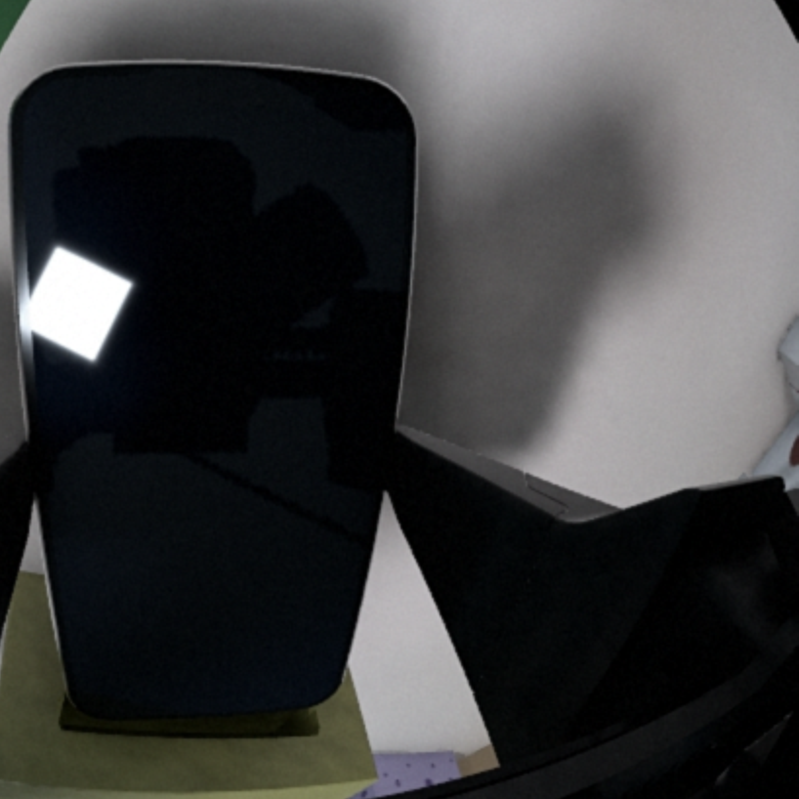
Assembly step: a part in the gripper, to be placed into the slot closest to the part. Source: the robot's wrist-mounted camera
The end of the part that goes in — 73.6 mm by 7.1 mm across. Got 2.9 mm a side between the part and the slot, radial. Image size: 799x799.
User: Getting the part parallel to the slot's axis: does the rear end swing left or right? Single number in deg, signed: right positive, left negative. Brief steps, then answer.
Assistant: Leading end at (206, 711)
50 mm back along its center line: (212, 568)
If it were straight, that would be at (277, 613)
The difference has a component of 55.3 px left
At about 4.43 px/mm, that's 55.3 / 4.43 = 12.5 mm
Its rear end leans asin(12.5 / 50) = 14° that way, so its leading end points right
Answer: 14
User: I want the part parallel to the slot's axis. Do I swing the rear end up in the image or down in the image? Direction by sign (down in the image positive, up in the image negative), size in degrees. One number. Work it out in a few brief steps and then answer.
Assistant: Leading end at (206, 711)
50 mm back along its center line: (212, 568)
If it were straight, that would be at (277, 613)
The difference has a component of 47.1 px up in the image
At about 3.73 px/mm, that's 47.1 / 3.73 = 12.6 mm
Its rear end leans asin(12.6 / 50) = 15° that way, so its leading end points down in the image
Answer: 15
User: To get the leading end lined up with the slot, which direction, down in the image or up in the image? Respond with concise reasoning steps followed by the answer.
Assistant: Leading end at (206, 711), slot at (196, 718)
Gap along the axis ≈ 9.4 mm
Pushed straight in, it lands at (196, 723)
Its miss has a component of 5.6 px down in the image
Scale that way ≈ 3.05 px/mm
Offset = 5.6 / 3.05 = 1.8 mm
Answer: Up
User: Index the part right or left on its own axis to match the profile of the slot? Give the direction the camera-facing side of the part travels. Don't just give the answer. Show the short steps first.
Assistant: Across its leading end, its midline runs from (92, 713) to (316, 701)
Matched to the slot, that would run from (91, 718) to (315, 697)
So it's rolled about 3° left
Answer: Right
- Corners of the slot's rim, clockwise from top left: (58, 688), (313, 699), (321, 735), (56, 729)
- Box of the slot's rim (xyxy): [56, 688, 321, 735]
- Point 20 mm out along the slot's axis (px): (218, 689)
